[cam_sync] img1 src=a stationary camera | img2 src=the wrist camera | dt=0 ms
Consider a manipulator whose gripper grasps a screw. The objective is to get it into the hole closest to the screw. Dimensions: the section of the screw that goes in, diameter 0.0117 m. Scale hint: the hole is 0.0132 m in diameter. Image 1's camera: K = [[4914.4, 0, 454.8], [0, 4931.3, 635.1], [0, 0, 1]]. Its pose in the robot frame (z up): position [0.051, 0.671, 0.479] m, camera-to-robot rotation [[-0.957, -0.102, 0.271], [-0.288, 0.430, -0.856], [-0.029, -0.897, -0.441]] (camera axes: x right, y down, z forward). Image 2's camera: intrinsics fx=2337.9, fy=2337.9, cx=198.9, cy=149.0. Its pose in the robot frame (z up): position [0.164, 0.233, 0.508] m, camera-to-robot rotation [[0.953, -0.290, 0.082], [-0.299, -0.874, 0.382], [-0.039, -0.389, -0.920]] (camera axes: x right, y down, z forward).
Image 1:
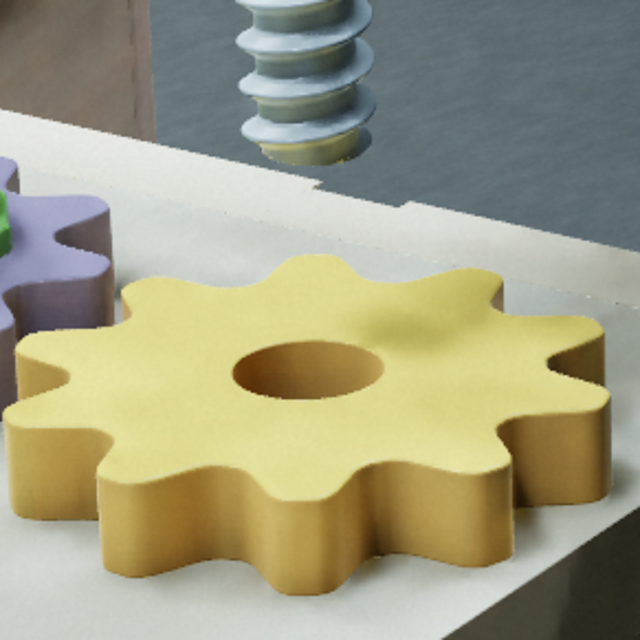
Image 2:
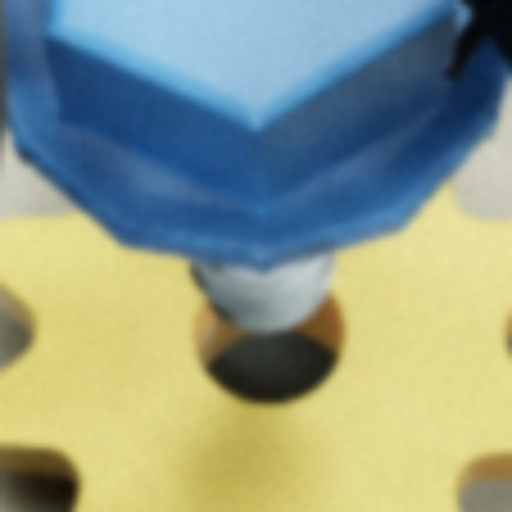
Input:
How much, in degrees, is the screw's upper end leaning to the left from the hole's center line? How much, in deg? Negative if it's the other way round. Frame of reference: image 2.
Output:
0
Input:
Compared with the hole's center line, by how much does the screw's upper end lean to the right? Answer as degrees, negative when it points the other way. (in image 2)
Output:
0
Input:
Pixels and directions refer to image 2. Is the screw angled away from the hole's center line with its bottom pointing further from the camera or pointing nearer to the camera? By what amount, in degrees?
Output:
nearer, 1°
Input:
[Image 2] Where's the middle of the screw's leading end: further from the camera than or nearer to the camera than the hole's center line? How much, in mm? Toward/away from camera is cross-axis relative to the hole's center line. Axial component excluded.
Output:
nearer, 2 mm
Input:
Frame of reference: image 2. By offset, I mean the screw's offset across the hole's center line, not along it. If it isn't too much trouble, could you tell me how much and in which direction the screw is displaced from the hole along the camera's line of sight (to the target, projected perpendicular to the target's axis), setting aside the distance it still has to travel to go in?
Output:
2 mm toward the camera
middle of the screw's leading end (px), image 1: [309, 146]
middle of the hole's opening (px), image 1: [308, 368]
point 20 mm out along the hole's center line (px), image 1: [298, 153]
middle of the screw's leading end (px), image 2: [267, 273]
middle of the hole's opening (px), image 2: [268, 331]
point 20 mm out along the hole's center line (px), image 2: [266, 253]
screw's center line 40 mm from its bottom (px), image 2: [257, 57]
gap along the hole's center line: 20 mm
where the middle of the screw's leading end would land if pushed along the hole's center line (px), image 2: [269, 350]
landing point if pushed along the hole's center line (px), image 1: [319, 361]
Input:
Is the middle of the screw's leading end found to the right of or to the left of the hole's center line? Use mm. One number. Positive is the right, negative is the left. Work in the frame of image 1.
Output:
1
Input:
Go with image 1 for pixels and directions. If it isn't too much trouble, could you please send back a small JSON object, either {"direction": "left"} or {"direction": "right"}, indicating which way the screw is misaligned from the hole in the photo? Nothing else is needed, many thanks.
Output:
{"direction": "right"}
